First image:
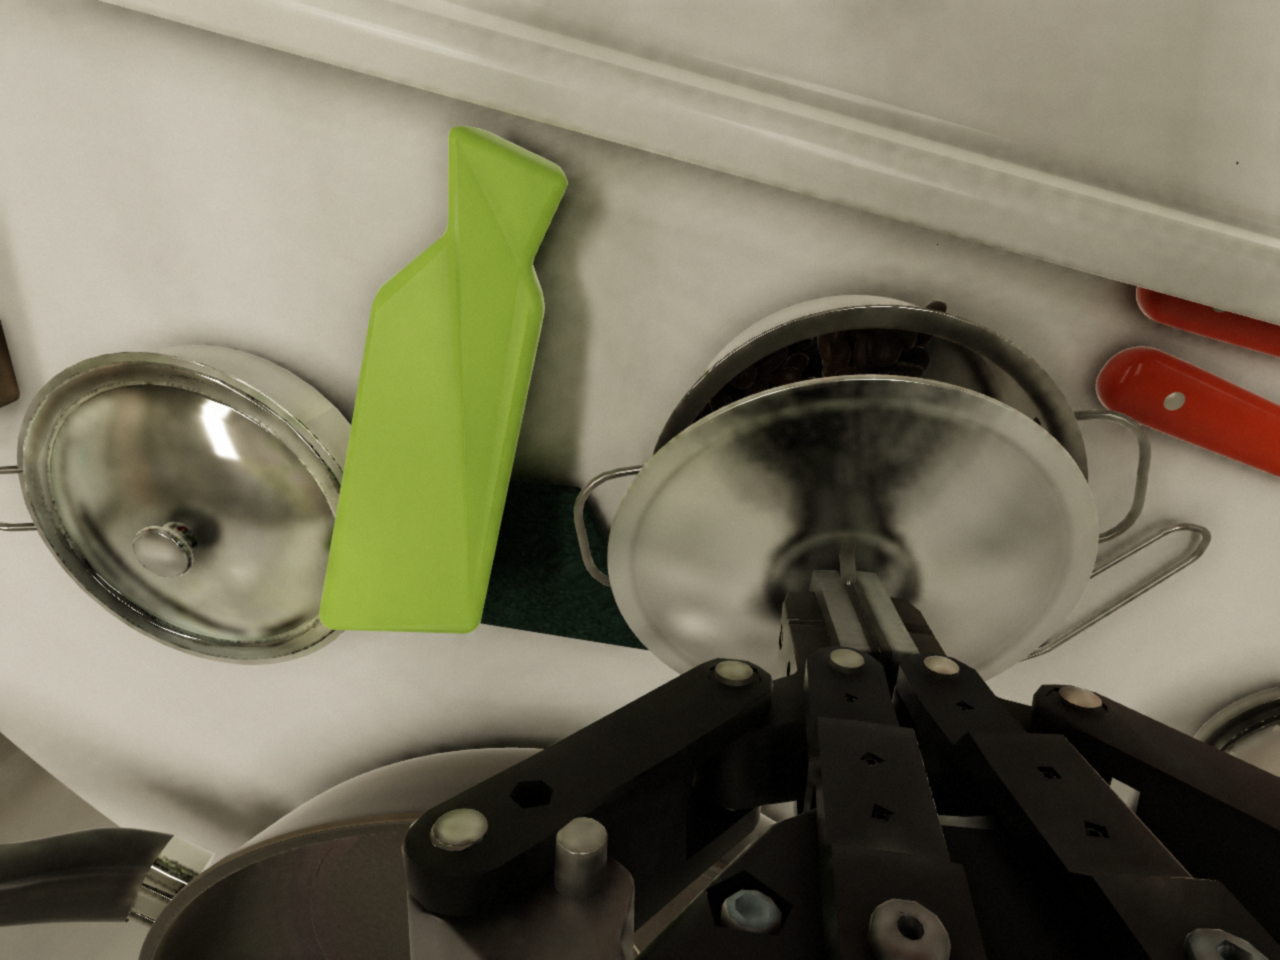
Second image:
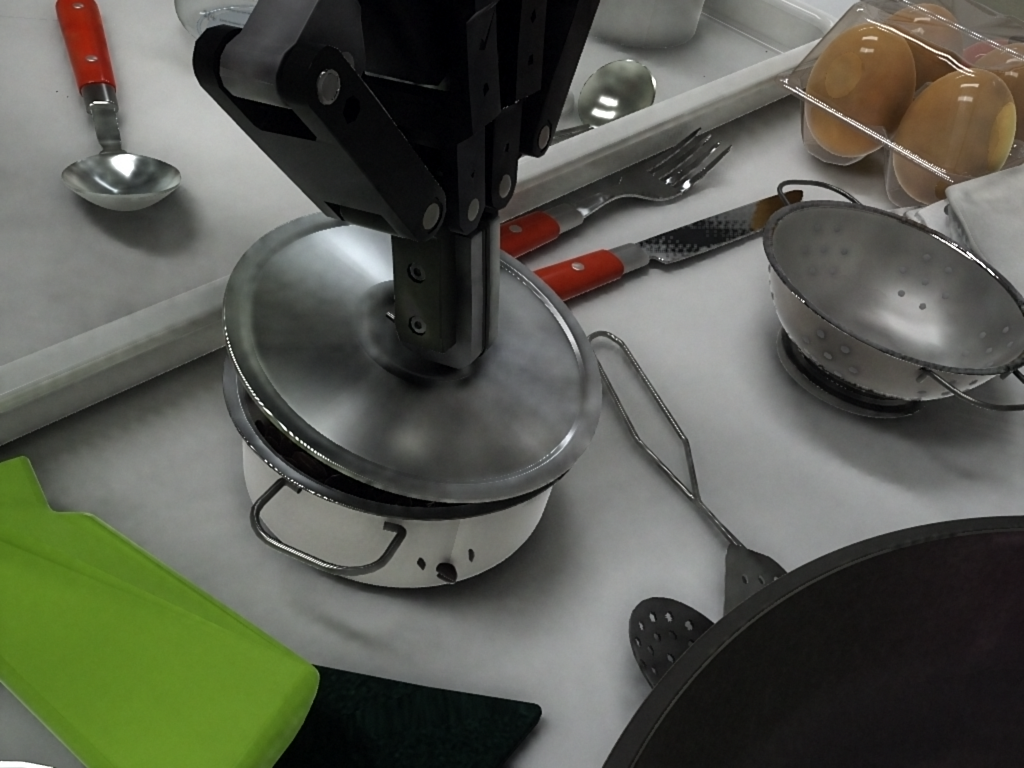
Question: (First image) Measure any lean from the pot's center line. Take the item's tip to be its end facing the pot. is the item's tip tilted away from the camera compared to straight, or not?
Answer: no
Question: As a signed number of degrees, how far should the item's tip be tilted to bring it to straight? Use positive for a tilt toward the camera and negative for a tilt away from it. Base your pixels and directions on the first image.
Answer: -11°
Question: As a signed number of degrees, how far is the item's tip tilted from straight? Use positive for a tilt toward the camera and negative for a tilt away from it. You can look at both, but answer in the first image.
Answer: +11°
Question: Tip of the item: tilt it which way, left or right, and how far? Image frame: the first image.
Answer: 3° to the left
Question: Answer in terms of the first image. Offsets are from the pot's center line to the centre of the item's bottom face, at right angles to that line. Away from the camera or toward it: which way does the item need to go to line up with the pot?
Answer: toward
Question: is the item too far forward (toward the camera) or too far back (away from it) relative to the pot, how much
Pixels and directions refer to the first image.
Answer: too far back, 1.4 mm
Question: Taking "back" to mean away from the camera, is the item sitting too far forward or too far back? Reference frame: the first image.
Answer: too far back
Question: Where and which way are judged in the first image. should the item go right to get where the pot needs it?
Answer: yes
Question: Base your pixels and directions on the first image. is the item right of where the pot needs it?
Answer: no
